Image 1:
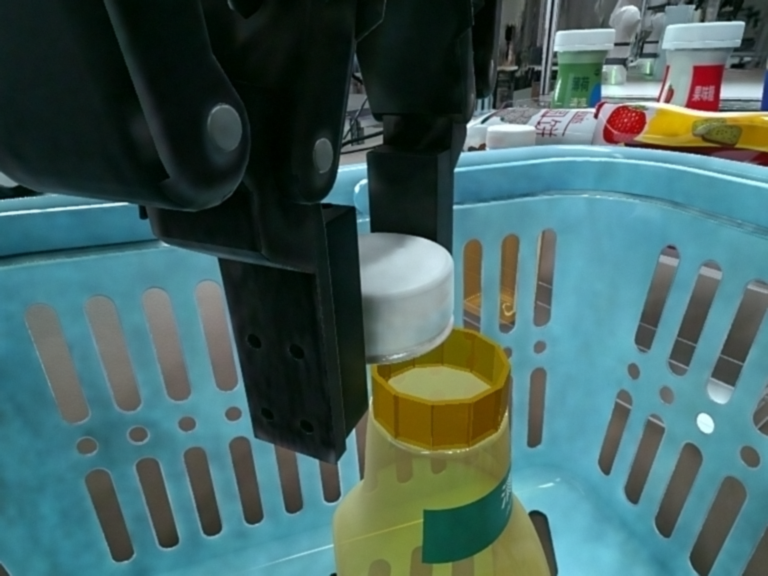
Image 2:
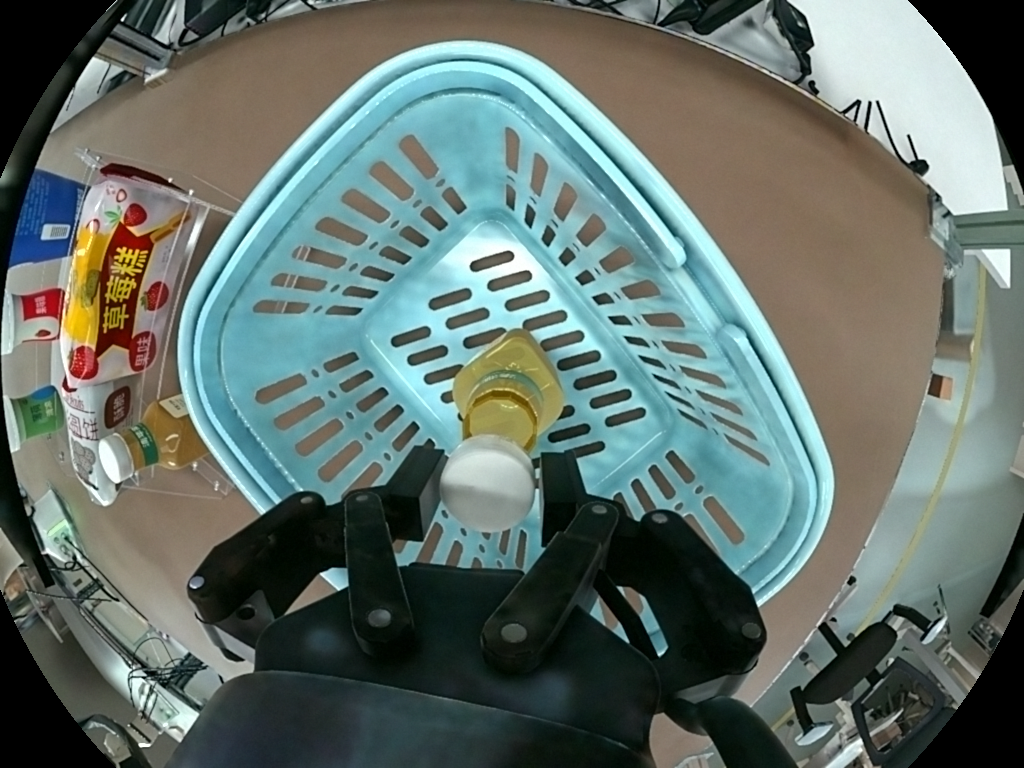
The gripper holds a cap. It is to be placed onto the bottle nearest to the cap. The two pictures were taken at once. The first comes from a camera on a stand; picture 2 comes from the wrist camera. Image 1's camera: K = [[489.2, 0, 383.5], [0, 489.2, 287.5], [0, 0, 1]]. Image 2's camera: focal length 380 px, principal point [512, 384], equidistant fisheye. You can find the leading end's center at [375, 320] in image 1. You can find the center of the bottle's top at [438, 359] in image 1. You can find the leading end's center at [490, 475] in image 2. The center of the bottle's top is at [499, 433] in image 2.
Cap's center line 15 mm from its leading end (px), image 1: [372, 266]
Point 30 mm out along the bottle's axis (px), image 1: [441, 240]
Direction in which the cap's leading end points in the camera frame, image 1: [0.04, 0.90, 0.44]
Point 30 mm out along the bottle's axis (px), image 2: [492, 460]
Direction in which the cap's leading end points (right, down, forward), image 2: [0.04, -0.21, 0.98]
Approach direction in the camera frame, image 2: [0.05, -0.20, 0.98]
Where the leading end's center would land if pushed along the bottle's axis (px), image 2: [491, 470]
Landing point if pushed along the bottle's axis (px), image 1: [376, 337]

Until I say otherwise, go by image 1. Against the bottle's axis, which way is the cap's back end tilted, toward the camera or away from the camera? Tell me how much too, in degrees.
0 deg

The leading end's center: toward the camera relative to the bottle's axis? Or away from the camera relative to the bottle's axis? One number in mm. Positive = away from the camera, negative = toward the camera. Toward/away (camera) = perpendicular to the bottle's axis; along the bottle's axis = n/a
10

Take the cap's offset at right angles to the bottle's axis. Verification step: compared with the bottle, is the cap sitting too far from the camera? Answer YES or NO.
YES
